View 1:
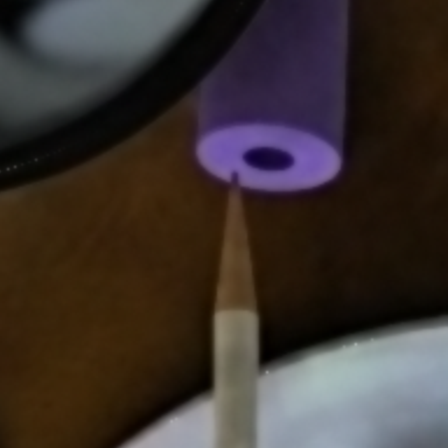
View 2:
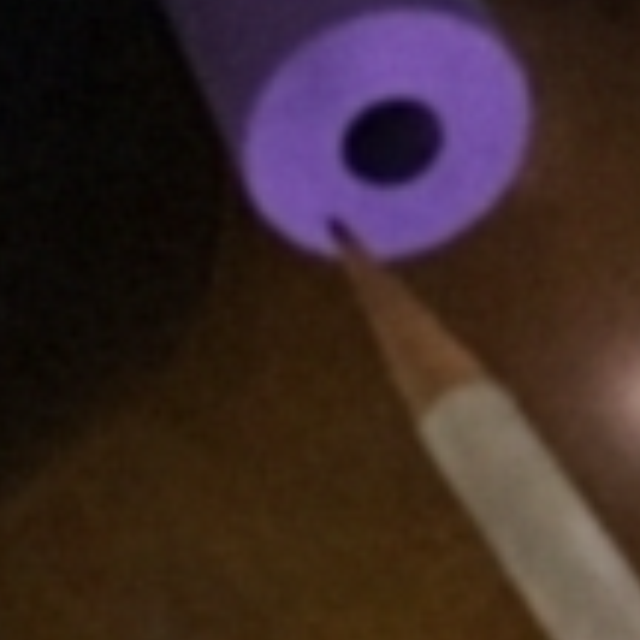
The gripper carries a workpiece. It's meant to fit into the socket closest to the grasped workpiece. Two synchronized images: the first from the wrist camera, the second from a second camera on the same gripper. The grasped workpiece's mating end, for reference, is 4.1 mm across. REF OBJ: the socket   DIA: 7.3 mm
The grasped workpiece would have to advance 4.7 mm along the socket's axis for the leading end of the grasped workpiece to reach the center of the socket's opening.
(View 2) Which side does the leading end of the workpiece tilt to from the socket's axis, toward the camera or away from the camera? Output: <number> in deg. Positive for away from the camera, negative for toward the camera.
1
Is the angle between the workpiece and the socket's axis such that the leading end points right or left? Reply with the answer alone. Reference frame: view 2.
Left
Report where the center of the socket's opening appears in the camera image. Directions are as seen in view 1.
(268, 159)
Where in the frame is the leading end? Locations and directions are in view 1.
(234, 172)
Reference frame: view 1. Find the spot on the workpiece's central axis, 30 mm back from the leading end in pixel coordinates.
(235, 382)
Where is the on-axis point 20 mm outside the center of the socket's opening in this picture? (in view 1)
(259, 288)
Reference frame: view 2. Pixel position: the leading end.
(332, 221)
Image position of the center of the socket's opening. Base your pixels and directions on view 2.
(392, 143)
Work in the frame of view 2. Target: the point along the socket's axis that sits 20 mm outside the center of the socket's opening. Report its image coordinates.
(495, 335)
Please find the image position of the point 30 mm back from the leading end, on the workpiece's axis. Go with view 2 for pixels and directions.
(533, 520)
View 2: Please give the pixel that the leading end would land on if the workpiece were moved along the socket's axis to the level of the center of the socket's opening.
(312, 178)
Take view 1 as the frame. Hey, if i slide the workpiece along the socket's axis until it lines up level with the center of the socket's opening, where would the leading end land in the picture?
(237, 143)
